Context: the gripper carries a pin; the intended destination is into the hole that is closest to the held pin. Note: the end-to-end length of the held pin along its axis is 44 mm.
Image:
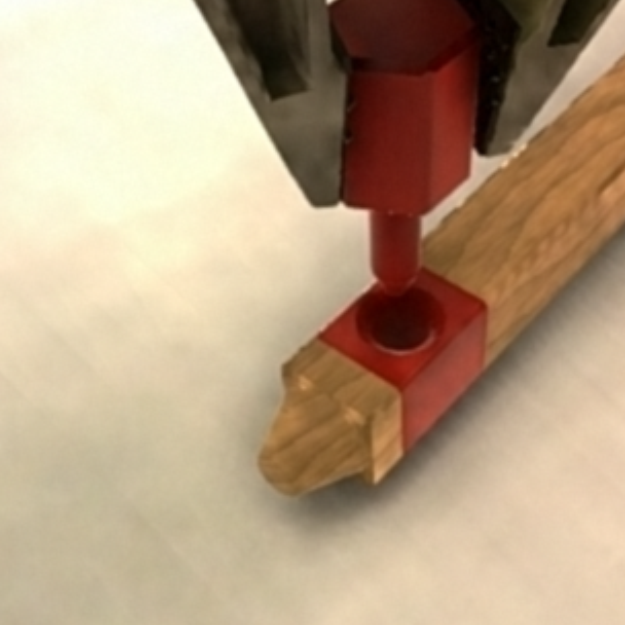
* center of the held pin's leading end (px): (395, 289)
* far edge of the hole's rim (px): (400, 288)
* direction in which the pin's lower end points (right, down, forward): [0.00, 0.63, 0.77]
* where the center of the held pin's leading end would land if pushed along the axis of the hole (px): (395, 302)
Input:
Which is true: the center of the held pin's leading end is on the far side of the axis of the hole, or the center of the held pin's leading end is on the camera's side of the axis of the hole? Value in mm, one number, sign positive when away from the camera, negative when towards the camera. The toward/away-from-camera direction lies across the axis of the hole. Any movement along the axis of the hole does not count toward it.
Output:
3.2
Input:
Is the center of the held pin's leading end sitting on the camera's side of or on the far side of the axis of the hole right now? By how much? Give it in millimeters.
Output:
3.2 mm to the far side
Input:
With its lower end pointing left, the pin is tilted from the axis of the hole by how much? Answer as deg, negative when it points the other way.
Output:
1
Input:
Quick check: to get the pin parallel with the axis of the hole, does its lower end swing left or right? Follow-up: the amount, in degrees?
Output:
1° right
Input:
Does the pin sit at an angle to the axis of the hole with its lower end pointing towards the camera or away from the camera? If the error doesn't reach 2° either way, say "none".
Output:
none
